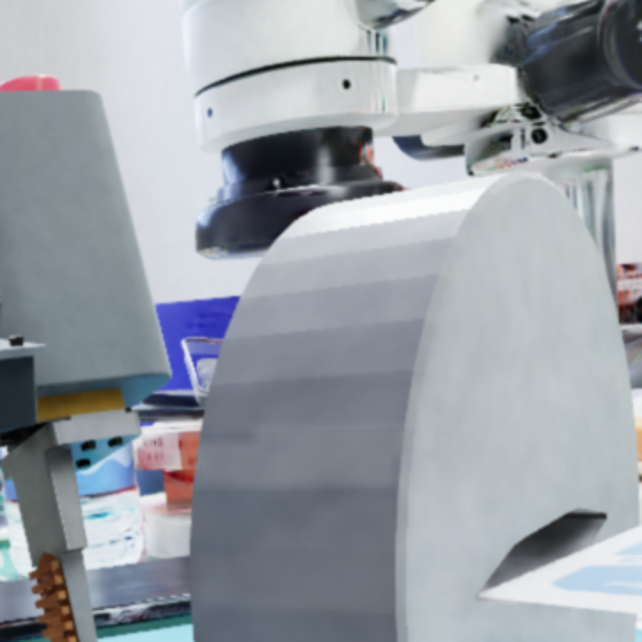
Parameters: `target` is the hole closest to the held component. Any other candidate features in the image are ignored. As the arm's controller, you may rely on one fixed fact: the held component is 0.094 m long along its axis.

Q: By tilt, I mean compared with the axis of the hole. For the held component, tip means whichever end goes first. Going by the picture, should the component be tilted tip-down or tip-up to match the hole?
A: tip-down
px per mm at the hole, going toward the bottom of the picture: 8.6

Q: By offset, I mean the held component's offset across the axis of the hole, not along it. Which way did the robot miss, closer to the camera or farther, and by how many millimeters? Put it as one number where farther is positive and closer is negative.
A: -10.4 mm
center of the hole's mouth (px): (549, 552)
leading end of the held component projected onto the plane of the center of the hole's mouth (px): (520, 550)
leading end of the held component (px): (580, 551)
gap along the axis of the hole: 6.0 mm

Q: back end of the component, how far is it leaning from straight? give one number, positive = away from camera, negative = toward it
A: -8°

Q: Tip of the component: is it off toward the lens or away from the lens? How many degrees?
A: Away from the lens, 8°
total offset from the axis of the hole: 10.5 mm
